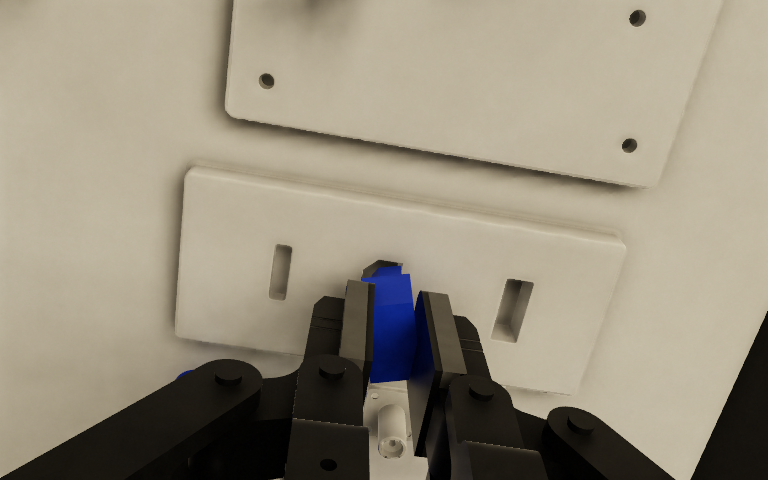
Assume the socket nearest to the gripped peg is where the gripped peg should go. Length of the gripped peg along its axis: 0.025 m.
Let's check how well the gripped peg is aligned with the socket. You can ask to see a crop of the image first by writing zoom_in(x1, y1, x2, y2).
zoom_in(310, 240, 440, 370)
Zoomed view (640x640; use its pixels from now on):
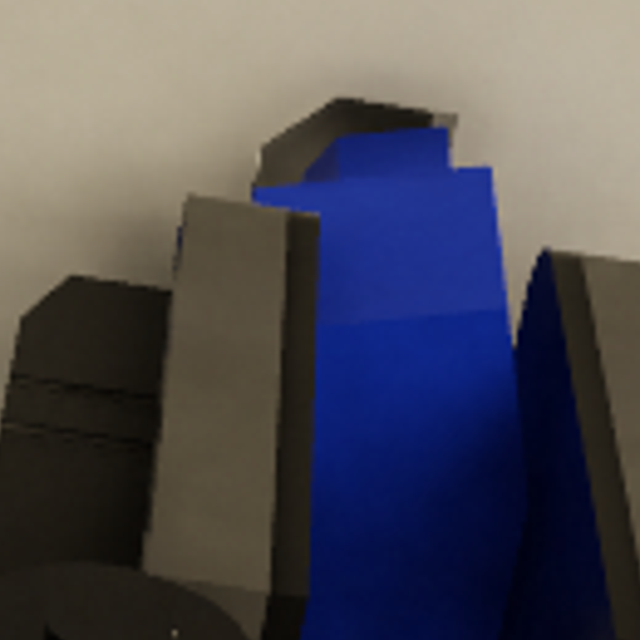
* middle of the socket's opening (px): (334, 252)
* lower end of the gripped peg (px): (388, 268)
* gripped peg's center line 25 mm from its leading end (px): (400, 507)
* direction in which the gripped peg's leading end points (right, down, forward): [-0.02, -0.39, 0.92]
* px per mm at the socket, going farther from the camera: 16.1
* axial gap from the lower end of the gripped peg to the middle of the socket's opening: 1 mm
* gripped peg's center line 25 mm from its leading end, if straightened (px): (394, 513)
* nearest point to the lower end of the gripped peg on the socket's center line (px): (334, 261)
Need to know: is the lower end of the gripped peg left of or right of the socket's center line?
right
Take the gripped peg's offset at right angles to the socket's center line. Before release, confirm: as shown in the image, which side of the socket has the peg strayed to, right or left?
Right
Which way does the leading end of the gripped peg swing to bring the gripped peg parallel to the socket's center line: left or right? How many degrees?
right, 1 deg
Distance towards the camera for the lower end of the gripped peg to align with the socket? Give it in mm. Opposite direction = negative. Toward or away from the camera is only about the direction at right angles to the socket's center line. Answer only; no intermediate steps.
0
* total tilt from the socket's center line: 1 deg
